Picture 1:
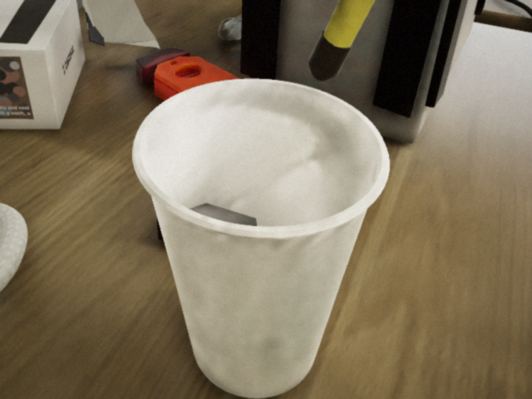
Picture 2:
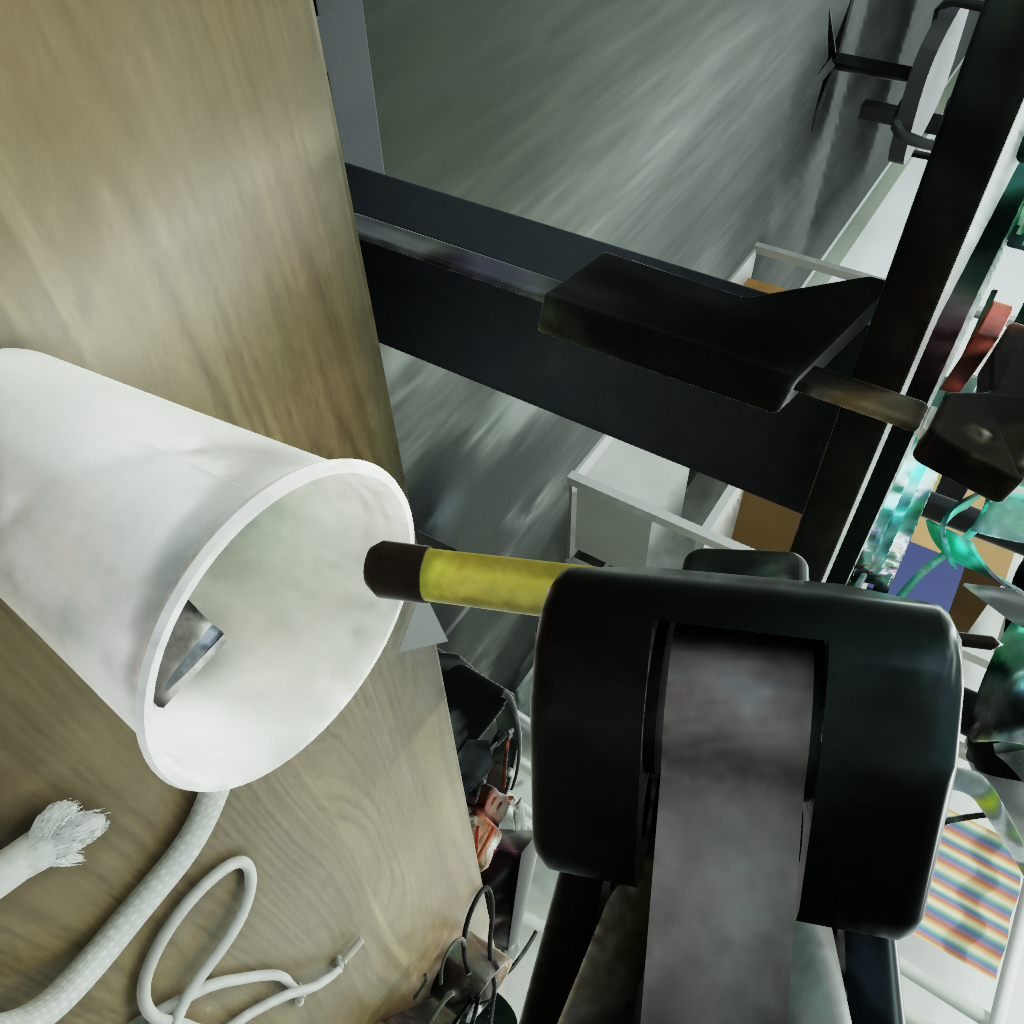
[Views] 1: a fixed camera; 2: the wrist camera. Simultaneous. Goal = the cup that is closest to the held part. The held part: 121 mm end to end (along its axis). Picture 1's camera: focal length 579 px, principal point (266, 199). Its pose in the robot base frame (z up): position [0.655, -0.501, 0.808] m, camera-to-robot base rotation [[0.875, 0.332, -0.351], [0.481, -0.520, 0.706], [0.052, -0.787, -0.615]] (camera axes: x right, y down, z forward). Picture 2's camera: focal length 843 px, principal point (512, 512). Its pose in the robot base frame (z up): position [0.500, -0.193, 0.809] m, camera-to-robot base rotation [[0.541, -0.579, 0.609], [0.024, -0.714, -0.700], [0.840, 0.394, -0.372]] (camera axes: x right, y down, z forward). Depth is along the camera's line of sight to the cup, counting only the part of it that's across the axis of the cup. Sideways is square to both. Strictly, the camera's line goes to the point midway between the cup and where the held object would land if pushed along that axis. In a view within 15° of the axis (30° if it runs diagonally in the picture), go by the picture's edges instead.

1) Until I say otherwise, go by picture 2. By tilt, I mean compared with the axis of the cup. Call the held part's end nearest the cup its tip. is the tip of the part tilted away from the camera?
no

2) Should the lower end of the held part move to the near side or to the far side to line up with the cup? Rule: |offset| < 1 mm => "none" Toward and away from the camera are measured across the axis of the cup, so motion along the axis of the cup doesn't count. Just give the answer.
Far side

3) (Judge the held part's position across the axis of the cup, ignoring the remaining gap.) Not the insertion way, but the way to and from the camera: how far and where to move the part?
17.7 mm farther from the camera

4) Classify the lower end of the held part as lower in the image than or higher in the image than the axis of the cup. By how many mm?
Higher, 19.7 mm

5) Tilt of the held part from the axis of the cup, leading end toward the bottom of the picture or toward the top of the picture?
Down

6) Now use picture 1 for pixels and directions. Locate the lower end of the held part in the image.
(319, 74)

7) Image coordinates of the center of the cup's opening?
(260, 142)

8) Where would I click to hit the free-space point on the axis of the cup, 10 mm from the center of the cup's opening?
(261, 116)

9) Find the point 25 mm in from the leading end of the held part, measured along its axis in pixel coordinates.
(352, 7)

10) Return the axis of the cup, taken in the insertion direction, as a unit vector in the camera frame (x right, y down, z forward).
[-0.05, 0.79, 0.62]

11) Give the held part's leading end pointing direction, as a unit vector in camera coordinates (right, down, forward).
[-0.36, 0.71, 0.61]

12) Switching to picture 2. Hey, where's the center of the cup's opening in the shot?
(300, 630)

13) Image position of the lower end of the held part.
(371, 569)

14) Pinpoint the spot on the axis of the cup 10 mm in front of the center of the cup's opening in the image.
(332, 650)

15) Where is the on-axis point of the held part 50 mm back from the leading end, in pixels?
(600, 603)

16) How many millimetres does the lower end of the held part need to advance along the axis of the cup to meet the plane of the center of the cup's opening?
17.6 mm

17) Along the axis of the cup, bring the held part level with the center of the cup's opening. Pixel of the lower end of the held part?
(309, 536)

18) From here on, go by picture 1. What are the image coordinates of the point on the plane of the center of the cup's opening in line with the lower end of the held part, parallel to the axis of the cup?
(314, 118)
